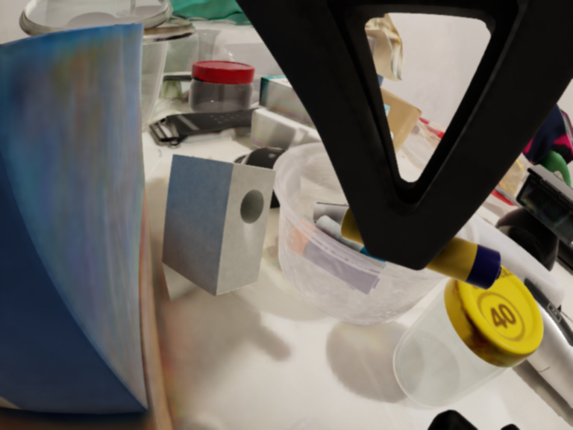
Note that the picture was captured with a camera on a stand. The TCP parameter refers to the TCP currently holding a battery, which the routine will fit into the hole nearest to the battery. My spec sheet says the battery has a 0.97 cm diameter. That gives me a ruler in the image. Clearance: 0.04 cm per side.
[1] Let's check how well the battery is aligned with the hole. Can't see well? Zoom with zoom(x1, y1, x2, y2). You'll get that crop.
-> zoom(210, 80, 510, 380)
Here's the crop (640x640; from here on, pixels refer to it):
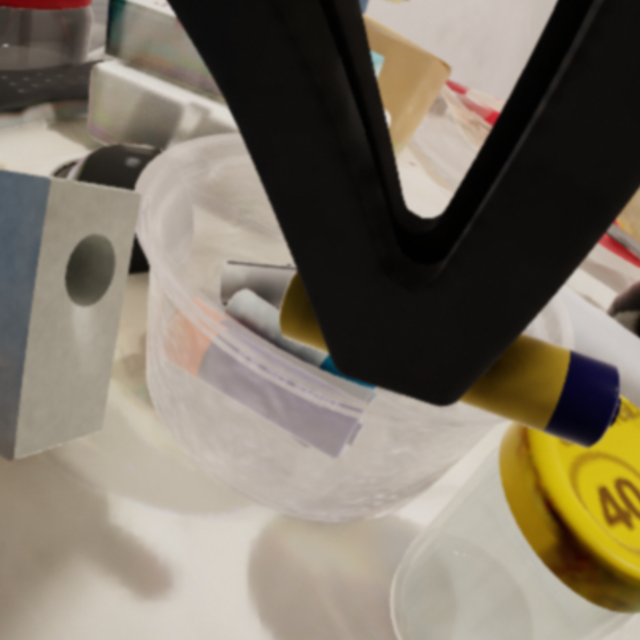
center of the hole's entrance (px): (91, 270)

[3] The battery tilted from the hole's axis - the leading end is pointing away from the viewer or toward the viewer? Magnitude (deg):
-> toward, 2 degrees

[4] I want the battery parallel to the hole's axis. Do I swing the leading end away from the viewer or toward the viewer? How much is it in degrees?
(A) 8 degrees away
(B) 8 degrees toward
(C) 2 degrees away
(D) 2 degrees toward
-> C
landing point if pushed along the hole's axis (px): (118, 253)
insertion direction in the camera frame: [-0.81, -0.23, 0.53]
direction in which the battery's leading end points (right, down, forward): [-0.82, -0.29, 0.50]
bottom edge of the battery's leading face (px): (280, 336)
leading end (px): (293, 299)
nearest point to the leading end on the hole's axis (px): (271, 323)
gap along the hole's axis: 28.1 mm
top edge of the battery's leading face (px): (305, 262)
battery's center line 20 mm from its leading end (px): (445, 351)

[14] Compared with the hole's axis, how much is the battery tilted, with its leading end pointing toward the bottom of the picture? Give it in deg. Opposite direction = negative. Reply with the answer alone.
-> -3

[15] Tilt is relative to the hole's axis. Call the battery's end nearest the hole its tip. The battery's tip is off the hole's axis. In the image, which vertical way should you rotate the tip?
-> Down

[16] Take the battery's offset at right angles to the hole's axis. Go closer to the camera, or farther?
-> Closer.

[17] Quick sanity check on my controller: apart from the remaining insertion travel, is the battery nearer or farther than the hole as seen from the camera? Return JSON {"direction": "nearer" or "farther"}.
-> {"direction": "farther"}
